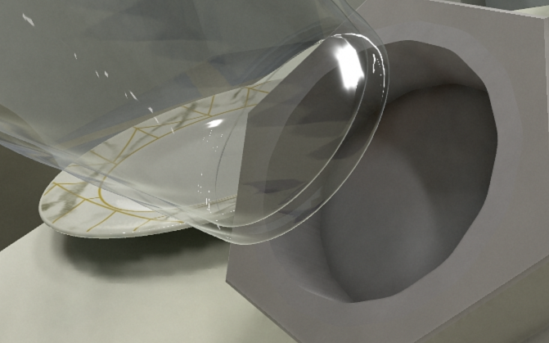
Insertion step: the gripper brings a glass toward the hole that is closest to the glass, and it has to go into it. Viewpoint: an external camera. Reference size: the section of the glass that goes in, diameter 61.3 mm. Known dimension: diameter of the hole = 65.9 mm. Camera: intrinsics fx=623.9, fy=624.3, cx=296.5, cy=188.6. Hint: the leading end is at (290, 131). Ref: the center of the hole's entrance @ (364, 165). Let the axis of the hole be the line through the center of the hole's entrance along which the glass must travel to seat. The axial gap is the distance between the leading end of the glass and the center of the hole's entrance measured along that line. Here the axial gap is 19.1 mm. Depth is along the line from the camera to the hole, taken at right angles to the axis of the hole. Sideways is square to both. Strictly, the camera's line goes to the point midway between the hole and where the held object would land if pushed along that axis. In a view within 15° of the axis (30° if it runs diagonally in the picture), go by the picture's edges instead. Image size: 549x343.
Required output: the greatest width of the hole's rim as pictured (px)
278 px

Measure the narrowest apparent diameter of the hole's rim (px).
211 px

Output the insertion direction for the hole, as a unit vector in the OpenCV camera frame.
[0.64, 0.32, 0.70]

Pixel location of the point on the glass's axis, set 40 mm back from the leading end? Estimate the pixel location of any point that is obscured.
(145, 24)

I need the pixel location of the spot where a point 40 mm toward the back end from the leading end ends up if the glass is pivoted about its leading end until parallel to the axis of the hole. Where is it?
(147, 48)

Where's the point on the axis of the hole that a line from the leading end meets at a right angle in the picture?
(315, 135)

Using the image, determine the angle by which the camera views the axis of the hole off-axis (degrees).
41°

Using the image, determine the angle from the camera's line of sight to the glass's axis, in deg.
60°

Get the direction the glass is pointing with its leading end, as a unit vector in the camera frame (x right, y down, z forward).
[0.69, 0.46, 0.56]

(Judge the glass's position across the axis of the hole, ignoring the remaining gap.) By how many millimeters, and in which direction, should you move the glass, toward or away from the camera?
8 mm toward the camera

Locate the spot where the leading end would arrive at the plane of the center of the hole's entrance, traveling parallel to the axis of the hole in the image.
(340, 160)

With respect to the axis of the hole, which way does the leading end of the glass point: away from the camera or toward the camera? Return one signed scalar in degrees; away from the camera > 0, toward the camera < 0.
-11
